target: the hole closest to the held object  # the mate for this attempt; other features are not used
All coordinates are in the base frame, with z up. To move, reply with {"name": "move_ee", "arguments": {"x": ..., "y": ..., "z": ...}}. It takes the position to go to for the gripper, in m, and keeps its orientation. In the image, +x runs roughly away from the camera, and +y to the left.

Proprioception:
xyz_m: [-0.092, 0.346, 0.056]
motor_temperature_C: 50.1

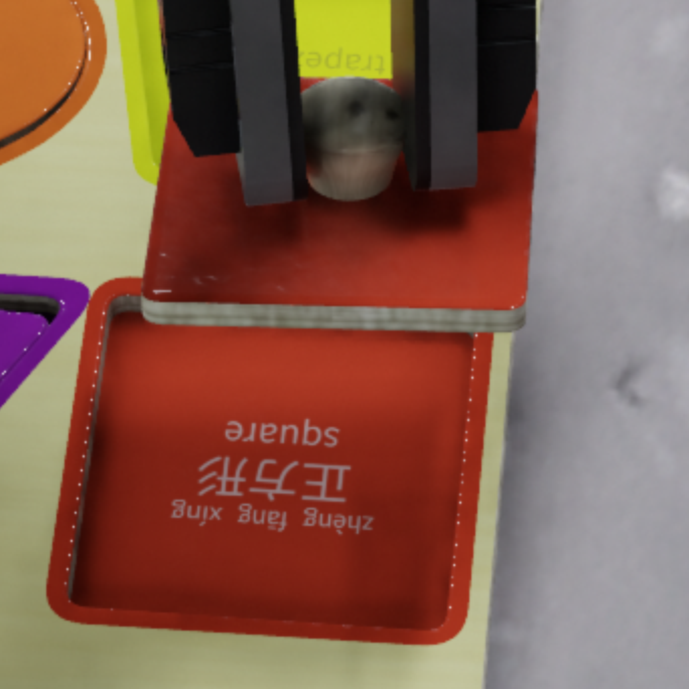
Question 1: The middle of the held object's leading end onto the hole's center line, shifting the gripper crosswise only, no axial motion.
{"name": "move_ee", "arguments": {"x": -0.101, "y": 0.355, "z": 0.056}}
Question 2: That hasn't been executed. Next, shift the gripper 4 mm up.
{"name": "move_ee", "arguments": {"x": -0.092, "y": 0.346, "z": 0.060}}
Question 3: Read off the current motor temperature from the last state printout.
50.1 C
